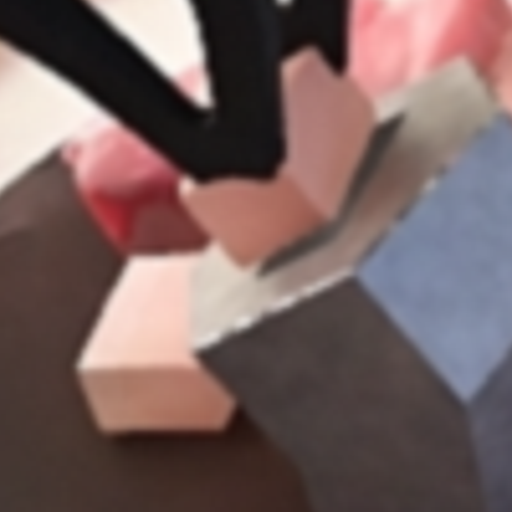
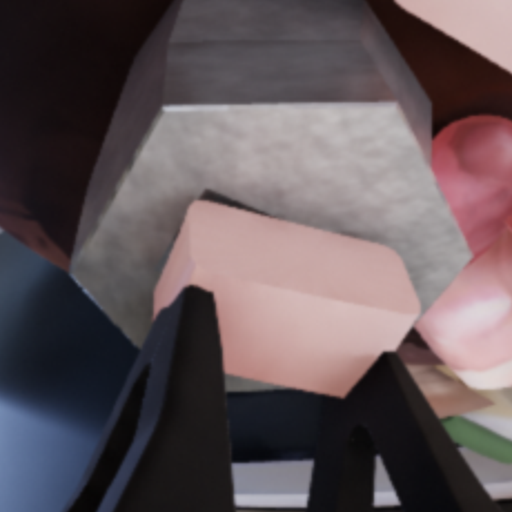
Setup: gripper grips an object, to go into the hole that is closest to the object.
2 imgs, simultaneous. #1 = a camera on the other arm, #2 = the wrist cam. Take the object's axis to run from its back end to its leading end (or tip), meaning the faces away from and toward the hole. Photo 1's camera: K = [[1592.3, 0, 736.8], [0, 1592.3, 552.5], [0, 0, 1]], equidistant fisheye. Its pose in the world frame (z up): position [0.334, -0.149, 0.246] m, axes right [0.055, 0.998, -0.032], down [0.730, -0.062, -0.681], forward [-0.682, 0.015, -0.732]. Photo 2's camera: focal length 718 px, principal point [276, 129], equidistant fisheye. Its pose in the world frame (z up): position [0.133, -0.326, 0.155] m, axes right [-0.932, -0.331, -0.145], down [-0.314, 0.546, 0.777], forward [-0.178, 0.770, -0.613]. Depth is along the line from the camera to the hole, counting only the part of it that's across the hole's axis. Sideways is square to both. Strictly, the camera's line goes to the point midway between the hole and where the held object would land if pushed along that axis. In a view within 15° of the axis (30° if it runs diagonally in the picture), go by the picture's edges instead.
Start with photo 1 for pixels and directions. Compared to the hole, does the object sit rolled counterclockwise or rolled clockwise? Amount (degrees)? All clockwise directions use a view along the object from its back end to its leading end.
8.8 deg counterclockwise
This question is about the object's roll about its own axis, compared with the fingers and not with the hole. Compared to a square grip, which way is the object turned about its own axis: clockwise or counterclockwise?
counterclockwise
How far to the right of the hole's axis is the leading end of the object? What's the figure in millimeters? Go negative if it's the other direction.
-2.5
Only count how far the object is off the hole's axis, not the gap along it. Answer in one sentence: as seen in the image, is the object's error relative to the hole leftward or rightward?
Its error is leftward.
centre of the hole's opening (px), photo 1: [331, 192]
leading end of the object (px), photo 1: [312, 192]
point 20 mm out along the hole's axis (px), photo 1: [261, 108]
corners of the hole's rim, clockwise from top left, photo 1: [324, 152], [410, 107], [339, 238], [248, 283]
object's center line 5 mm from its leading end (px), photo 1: [295, 171]
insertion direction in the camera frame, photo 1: [0.50, 0.63, 0.60]
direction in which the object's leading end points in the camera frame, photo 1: [0.49, 0.64, 0.59]
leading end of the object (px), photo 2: [276, 266]
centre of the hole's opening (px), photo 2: [276, 270]
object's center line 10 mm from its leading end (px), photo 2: [283, 303]
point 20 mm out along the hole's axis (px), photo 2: [289, 346]
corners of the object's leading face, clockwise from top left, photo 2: [195, 190], [394, 247], [345, 328], [157, 282]
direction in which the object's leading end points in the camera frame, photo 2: [-0.11, -0.46, 0.88]
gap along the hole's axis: 2.1 mm
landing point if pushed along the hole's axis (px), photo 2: [275, 259]
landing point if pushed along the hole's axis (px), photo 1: [319, 201]
